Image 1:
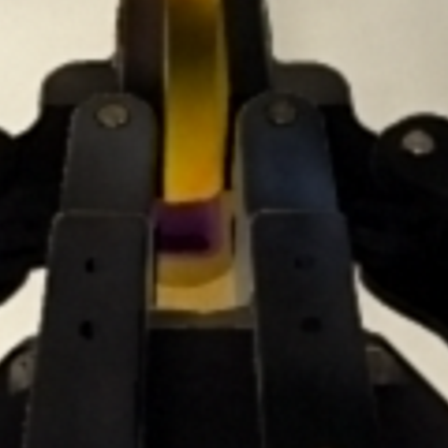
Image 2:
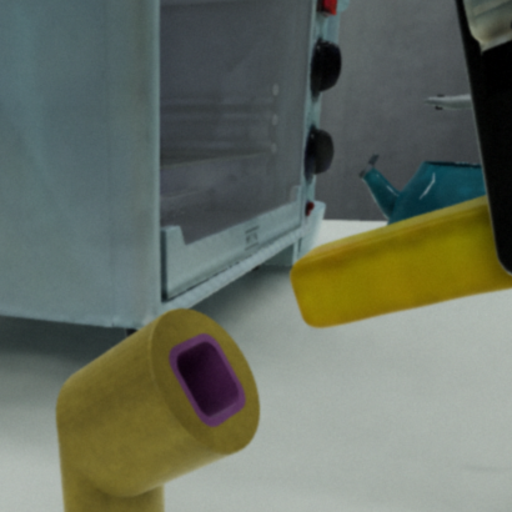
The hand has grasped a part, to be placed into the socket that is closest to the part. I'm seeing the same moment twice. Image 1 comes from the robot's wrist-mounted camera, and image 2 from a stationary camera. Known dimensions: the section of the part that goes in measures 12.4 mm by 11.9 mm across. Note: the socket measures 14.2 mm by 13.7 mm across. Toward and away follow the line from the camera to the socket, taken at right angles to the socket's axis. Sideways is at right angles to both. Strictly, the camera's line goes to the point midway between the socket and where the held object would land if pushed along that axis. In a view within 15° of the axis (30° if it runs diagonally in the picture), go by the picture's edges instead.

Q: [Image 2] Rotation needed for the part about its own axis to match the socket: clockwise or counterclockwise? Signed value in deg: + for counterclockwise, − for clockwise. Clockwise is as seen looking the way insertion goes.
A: -7
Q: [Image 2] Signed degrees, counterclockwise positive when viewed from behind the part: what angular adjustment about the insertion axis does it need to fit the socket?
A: -7
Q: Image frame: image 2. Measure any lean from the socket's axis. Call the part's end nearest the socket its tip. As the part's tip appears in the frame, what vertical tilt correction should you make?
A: Tip tilted down
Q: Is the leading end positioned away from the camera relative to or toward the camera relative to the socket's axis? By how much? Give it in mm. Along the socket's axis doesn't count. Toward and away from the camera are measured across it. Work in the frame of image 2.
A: Toward, 0.4 mm
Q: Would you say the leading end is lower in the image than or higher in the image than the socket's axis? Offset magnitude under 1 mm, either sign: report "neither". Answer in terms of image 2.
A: Higher
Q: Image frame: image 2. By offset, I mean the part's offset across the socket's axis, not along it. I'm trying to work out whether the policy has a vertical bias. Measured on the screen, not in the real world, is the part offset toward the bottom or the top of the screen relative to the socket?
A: Top
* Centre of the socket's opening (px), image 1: [180, 222]
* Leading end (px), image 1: [185, 184]
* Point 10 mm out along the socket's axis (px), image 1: [181, 199]
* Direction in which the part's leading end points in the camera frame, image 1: [-0.03, 0.79, 0.61]
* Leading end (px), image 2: [304, 291]
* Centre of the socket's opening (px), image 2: [209, 378]
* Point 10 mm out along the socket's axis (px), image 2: [248, 357]
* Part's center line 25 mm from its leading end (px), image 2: [462, 250]
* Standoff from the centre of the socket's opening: 25.7 mm
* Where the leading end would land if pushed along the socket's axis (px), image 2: [194, 355]
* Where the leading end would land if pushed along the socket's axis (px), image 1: [183, 244]
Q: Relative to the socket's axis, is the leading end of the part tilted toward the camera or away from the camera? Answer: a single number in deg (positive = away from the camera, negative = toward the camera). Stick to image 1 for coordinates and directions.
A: -15
